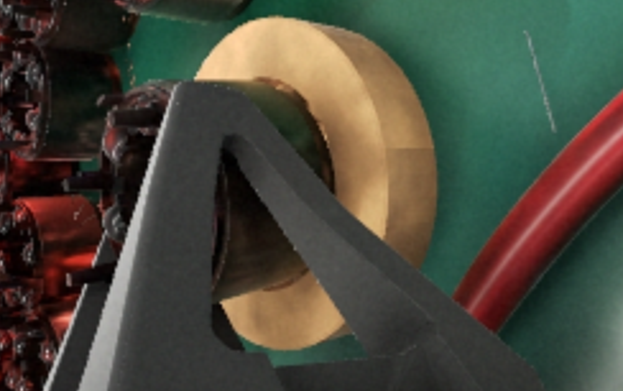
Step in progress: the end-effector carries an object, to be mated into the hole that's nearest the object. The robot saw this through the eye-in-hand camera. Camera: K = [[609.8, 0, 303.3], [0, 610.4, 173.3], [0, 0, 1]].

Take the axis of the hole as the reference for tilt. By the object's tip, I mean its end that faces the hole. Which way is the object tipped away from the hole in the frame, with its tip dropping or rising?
rising

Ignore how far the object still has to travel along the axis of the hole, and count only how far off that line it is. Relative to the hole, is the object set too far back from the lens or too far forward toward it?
Too far forward toward the lens, 7 mm.
